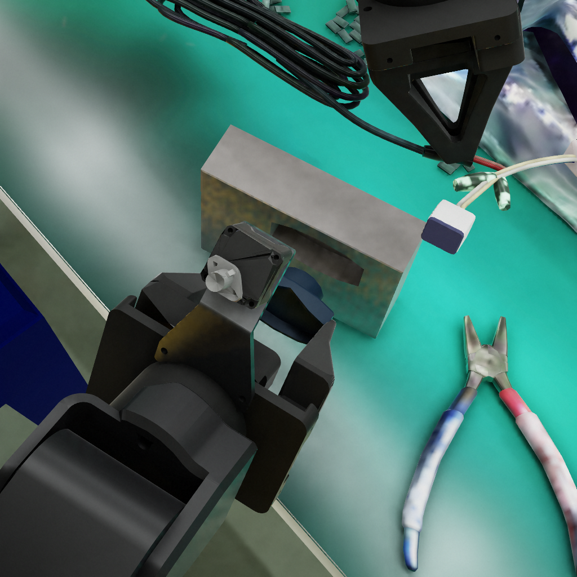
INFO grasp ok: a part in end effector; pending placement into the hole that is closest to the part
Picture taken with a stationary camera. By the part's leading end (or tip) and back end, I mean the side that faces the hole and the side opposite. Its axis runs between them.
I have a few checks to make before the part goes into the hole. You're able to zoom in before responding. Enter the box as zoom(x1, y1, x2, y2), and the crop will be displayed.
zoom(200, 200, 360, 360)
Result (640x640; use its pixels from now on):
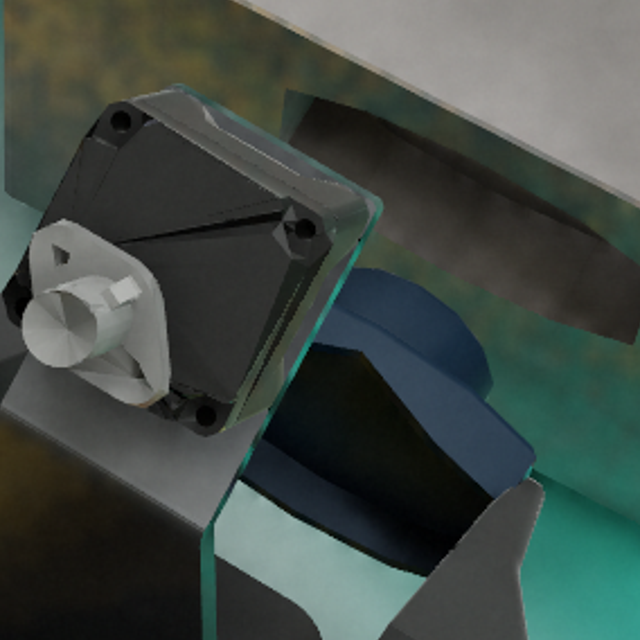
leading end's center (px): [403, 335]
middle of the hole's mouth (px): [461, 218]
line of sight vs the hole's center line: 65 degrees
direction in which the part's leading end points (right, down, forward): [0.49, -0.63, 0.61]
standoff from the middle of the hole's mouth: 17.9 mm
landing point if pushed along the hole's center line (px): [466, 229]
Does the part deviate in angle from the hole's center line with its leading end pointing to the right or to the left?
right
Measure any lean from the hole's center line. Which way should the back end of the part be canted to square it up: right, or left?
It should be canted right.
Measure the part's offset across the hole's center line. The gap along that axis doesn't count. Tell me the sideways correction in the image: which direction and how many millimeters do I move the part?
Left, 1.3 mm
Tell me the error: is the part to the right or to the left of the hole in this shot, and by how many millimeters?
To the right, 1.3 millimeters
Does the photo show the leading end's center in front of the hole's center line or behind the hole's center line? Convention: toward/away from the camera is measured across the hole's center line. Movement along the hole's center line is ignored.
behind
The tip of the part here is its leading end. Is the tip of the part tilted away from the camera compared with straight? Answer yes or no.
yes
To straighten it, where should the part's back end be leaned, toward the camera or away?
It should be leaned away from the camera.
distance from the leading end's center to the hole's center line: 2.5 mm
